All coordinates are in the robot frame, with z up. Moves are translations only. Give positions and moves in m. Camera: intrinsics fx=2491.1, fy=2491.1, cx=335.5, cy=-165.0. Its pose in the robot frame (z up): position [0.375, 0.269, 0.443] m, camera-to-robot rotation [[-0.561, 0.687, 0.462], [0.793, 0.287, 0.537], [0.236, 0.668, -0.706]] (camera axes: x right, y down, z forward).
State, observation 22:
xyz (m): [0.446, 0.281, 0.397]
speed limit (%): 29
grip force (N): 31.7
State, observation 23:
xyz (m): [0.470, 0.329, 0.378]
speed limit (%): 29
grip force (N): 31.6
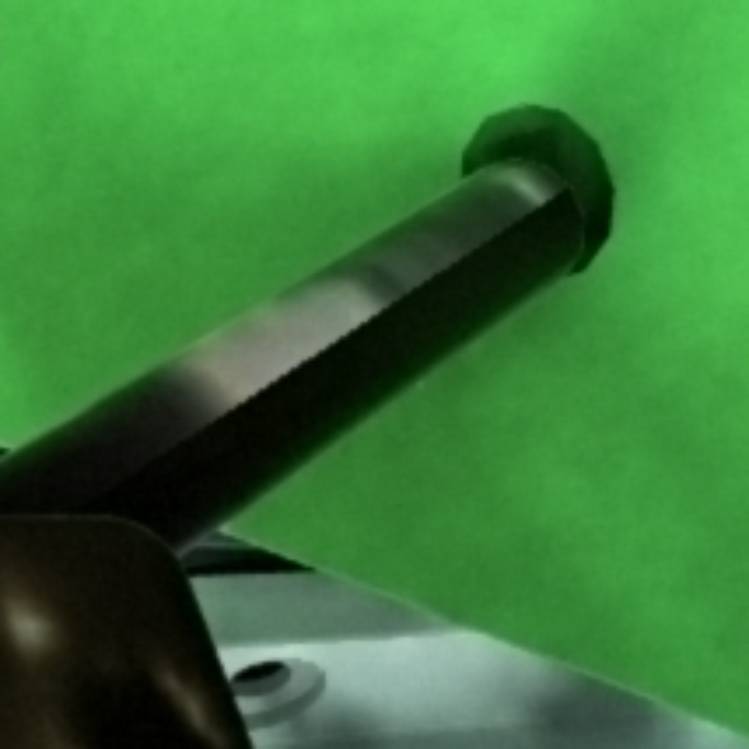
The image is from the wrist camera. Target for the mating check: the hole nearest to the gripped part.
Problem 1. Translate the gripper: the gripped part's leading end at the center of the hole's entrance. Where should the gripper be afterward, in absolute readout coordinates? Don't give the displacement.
[0.470, 0.329, 0.376]
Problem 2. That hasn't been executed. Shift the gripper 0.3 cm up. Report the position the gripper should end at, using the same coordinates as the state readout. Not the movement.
[0.470, 0.329, 0.381]
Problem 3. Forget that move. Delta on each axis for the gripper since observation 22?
[0.024, 0.048, -0.019]
